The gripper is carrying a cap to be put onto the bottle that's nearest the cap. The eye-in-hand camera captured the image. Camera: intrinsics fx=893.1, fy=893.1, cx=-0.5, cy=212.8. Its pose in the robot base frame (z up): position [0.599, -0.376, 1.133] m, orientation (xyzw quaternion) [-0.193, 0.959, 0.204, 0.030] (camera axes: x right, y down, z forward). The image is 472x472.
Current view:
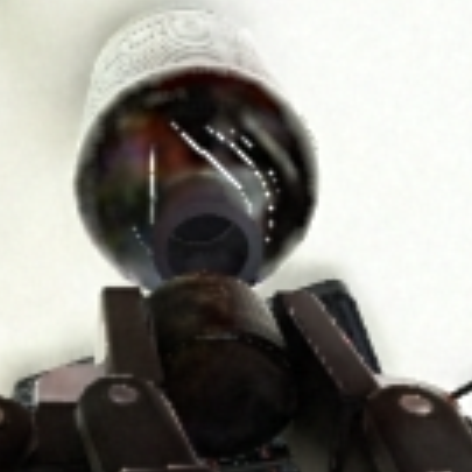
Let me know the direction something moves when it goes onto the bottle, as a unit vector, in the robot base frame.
[0.00, 0.00, -1.00]

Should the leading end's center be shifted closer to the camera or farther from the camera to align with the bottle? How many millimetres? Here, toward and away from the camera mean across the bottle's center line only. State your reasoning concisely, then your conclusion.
Leading end at [199, 334], bottle at [207, 251]
Gap along the axis ≈ 20.6 mm
Pushed straight on, it lands at [192, 284]
Its miss has a component of 30.6 px farther from the camera
Scale that way ≈ 4.4 px/mm
Offset = 30.6 / 4.4 = 7.0 mm
Final answer: 7.0 mm closer

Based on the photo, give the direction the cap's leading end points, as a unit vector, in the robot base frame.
[0.11, 0.01, -0.99]

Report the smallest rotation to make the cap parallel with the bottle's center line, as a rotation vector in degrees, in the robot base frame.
[0, 6, 0]

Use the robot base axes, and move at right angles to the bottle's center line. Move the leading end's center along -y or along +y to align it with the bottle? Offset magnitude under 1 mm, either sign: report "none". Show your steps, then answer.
Move right ≈ 3.9 mm, along [-0.83, -0.56, 0.00]
Move farther from the camera ≈ -7.0 mm, along [-0.56, 0.83, 0.00]
y: 3.9 × -0.56 + -7.0 × 0.83 = -8.0 mm
Final answer: -y
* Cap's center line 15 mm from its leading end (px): [214, 382]
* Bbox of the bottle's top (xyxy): [152, 201, 263, 299]
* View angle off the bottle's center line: 25 degrees
